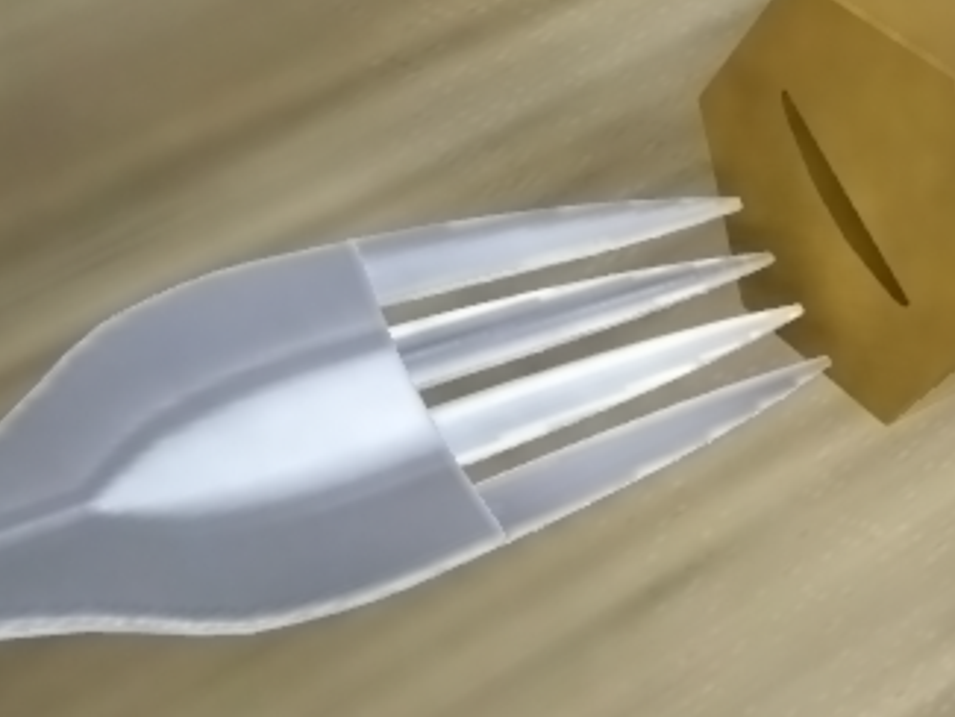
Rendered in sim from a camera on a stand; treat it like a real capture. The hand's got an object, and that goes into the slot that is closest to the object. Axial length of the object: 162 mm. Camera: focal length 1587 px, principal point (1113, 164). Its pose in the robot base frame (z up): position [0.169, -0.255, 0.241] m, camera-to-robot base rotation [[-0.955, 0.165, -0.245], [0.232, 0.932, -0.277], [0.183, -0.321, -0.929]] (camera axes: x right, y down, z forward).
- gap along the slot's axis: 3.8 mm
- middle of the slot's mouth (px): (838, 203)
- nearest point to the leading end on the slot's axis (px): (805, 214)
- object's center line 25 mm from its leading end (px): (548, 359)
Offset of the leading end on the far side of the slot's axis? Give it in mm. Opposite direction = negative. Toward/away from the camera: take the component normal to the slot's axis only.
6.0
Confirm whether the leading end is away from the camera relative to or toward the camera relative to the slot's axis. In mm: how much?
6.0 mm away
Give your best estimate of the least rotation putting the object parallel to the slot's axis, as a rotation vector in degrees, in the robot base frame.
[-1, 4, 1]
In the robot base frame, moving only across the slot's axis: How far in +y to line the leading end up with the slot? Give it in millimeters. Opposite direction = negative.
-4.1
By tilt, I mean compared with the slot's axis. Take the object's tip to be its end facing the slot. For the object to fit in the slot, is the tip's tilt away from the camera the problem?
Yes
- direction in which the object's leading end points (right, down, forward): [0.61, -0.19, 0.77]
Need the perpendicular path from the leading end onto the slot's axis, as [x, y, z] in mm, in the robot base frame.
[-2.4, -4.1, 6.4]
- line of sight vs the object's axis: 52 degrees
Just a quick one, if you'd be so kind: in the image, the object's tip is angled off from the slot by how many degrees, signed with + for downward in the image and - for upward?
+2°
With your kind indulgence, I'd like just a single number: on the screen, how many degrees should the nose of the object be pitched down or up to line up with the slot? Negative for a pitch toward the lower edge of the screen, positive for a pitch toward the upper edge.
+2°
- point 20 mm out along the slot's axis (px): (650, 265)
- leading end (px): (787, 281)
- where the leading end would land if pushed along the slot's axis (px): (819, 269)
